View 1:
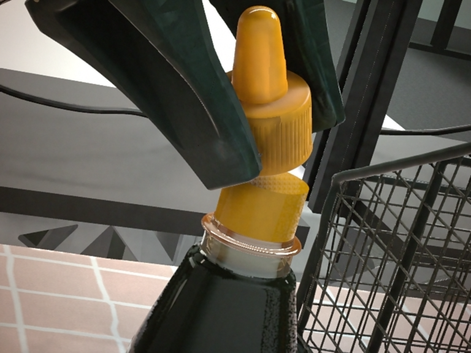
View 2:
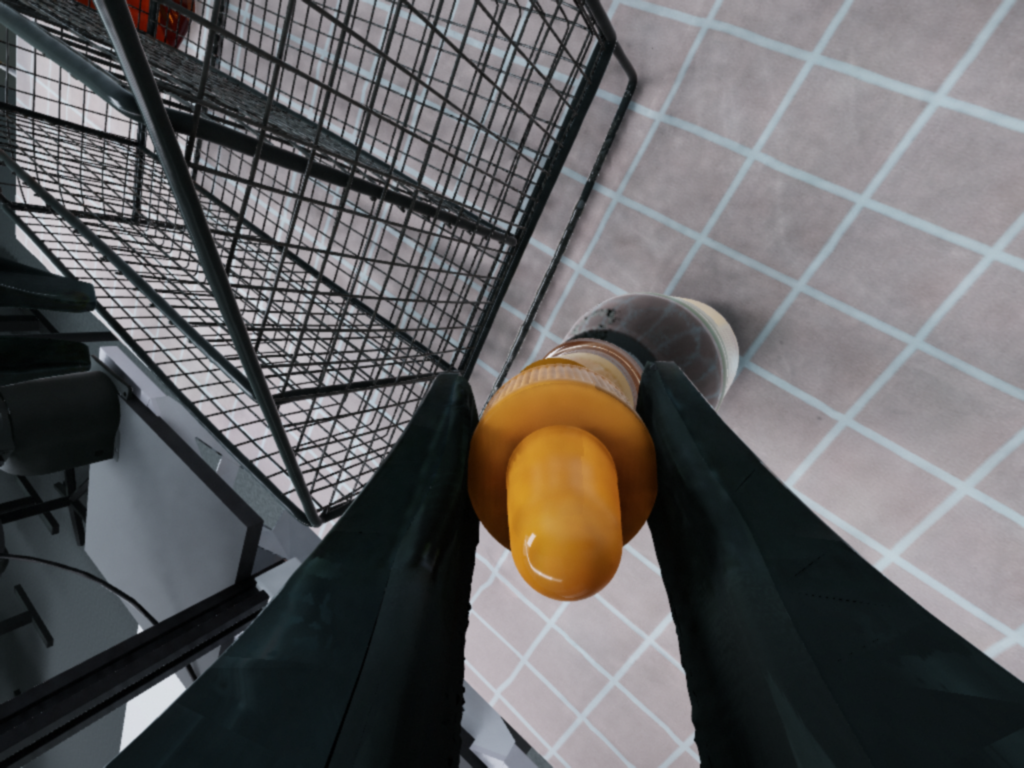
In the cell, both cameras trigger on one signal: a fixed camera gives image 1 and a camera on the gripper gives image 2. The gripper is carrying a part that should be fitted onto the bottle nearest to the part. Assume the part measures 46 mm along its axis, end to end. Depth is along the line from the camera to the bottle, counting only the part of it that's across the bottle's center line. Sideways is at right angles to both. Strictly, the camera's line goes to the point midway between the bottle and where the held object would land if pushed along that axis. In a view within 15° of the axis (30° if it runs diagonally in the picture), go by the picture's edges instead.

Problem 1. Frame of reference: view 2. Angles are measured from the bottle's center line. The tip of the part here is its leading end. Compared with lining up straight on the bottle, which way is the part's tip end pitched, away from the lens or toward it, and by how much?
Away from the lens, 21°
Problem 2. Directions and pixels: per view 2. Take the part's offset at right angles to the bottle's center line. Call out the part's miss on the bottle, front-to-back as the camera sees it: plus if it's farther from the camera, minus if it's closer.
-1.6 mm
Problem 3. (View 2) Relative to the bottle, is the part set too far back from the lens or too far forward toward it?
Too far forward toward the lens, 1.6 mm.
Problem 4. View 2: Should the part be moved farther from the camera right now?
Yes
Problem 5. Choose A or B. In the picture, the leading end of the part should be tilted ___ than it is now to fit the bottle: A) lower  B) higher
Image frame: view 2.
A
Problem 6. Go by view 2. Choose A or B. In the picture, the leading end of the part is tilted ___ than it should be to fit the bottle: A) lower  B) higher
B
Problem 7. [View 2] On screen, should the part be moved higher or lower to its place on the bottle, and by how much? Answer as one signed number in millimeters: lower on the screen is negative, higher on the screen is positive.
+5.1 mm
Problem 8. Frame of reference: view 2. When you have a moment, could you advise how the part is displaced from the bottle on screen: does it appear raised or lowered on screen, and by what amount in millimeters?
Lowered, 5.1 mm
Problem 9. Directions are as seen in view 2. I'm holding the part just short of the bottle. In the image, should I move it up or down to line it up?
up
